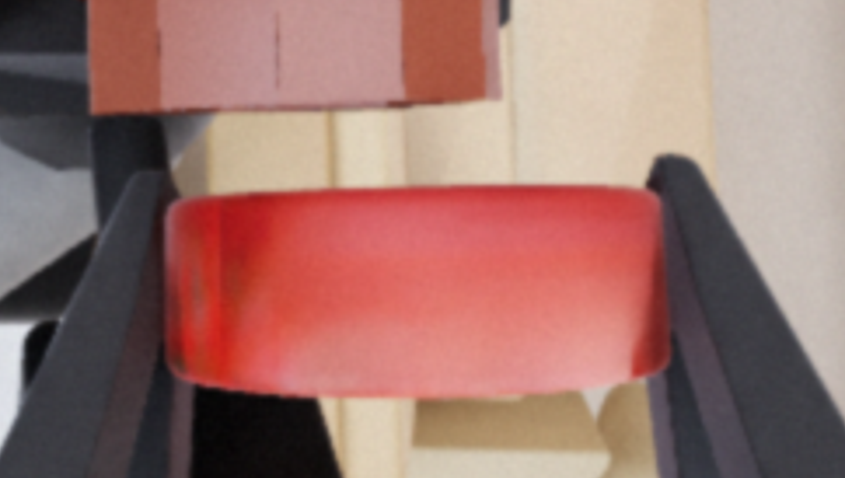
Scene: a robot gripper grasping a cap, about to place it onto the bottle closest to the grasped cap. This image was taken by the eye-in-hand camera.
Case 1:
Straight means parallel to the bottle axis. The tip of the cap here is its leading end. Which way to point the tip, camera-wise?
Toward the camera.
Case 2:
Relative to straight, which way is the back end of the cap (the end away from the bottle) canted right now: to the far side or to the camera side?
Camera side
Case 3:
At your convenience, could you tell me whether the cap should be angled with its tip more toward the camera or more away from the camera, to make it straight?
Toward
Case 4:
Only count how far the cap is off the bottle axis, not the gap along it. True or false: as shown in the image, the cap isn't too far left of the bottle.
True
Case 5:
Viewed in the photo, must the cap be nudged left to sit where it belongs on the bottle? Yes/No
Yes
